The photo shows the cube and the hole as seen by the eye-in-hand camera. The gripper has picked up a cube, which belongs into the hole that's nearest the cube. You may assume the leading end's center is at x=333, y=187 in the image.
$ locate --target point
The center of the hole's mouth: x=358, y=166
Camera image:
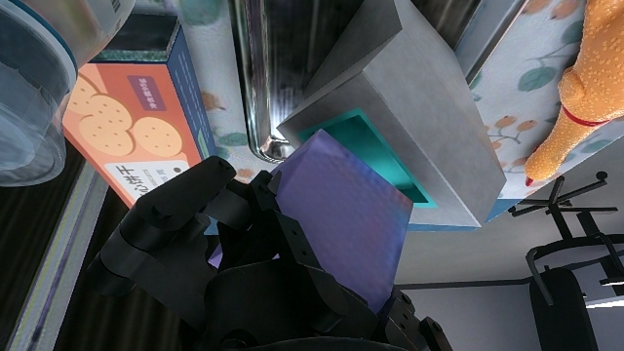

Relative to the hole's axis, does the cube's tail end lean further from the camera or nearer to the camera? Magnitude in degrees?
Nearer, 14°
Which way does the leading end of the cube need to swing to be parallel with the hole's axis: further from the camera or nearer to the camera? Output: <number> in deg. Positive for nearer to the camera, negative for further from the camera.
14
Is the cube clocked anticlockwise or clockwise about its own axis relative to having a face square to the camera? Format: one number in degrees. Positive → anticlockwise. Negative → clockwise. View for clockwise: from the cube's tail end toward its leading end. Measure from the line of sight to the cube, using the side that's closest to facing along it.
-19
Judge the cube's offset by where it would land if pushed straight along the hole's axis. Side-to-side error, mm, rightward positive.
-3.9 mm
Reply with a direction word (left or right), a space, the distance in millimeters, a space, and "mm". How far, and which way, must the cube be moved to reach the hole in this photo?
right 3.9 mm
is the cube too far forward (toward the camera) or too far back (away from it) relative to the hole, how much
too far forward, 3.7 mm
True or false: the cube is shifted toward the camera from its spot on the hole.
True
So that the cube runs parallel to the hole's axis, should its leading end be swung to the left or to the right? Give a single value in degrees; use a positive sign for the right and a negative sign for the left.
11
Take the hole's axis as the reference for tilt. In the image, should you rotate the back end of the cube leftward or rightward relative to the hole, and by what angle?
Leftward, 11°
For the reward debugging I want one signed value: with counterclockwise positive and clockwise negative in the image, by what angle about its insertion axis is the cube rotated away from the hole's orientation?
9°
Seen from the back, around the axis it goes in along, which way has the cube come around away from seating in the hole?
Counterclockwise
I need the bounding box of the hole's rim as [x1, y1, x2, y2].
[301, 109, 429, 204]
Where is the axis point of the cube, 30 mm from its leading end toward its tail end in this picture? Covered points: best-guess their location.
x=315, y=225
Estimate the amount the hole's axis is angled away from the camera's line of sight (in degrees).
60°
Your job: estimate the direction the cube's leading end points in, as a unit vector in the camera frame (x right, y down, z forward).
[0.38, -0.69, 0.61]
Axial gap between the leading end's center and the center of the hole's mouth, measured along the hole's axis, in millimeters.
25.7 mm
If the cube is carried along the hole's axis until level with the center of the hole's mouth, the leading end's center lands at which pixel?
x=355, y=160
